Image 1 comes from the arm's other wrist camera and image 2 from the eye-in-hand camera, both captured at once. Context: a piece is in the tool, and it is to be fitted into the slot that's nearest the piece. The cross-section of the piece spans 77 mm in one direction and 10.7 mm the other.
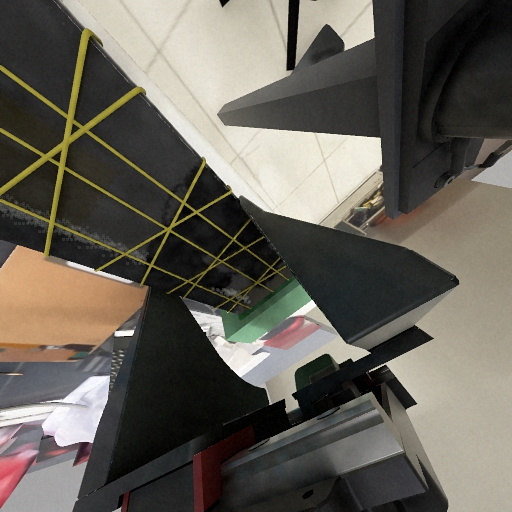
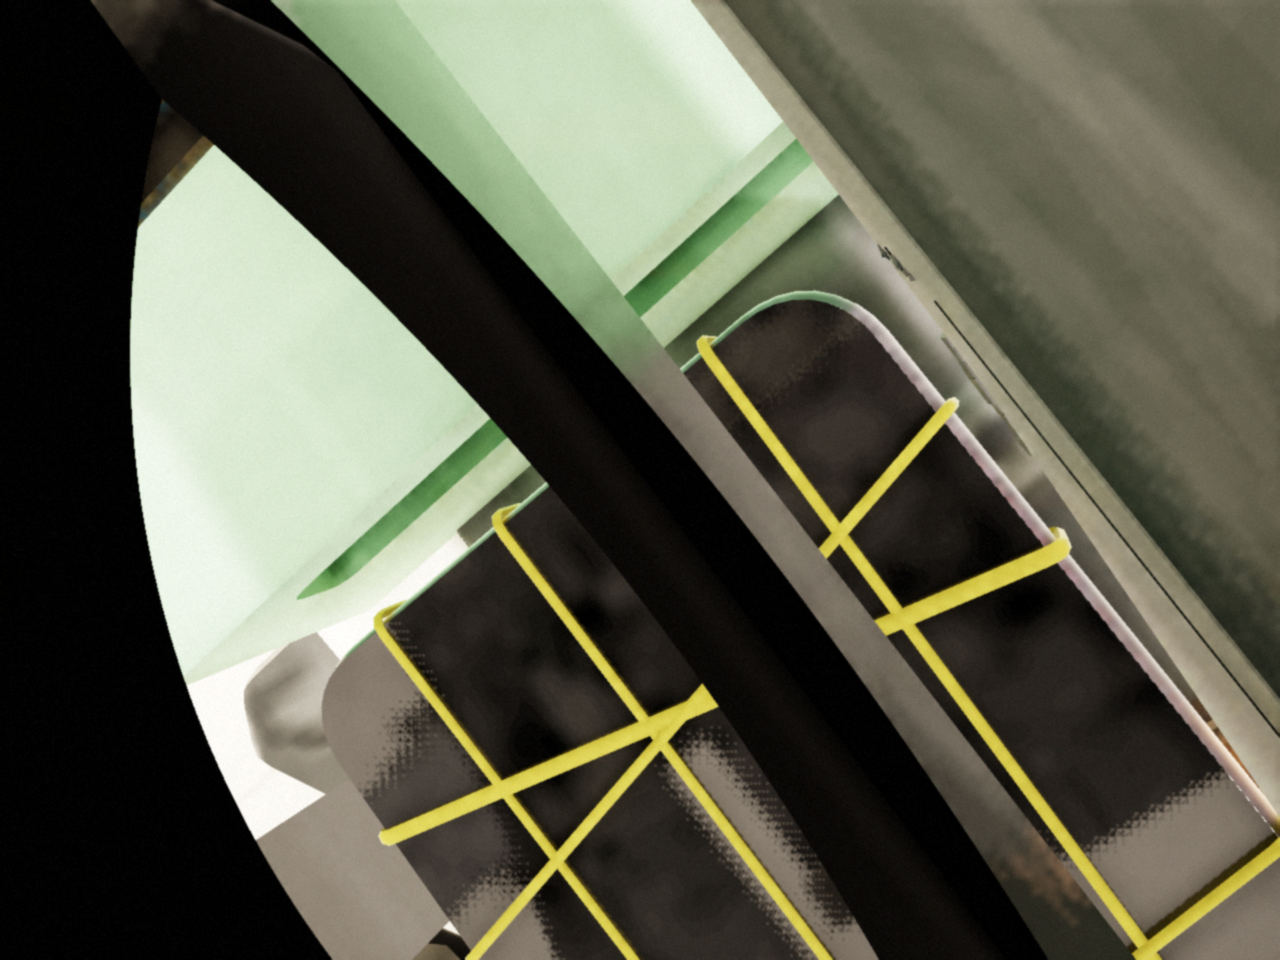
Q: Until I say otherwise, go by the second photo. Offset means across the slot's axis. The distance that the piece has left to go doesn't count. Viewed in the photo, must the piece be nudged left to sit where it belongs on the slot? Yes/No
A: No
